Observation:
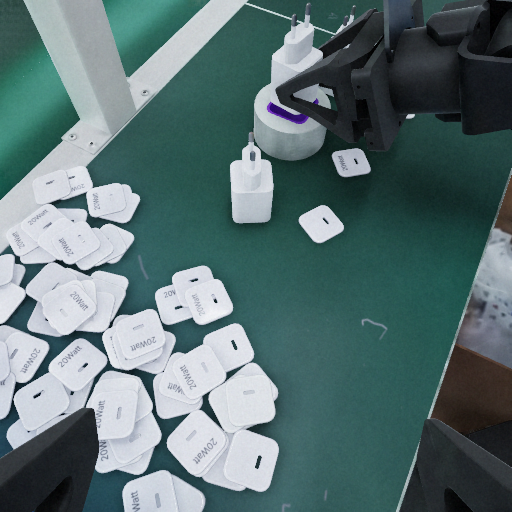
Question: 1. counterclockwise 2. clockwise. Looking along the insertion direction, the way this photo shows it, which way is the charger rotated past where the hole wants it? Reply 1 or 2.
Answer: 2
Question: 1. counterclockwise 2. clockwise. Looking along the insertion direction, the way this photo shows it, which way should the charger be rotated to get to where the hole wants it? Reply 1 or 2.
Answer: 1
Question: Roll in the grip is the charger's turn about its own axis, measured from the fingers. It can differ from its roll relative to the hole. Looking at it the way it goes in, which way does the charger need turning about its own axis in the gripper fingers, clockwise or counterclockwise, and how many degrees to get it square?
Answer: 9° counterclockwise
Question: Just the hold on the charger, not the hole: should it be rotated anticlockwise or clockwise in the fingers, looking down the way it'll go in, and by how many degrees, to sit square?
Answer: Anticlockwise, 9°
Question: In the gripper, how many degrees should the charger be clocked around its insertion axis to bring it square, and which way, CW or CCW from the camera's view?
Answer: 9° CCW
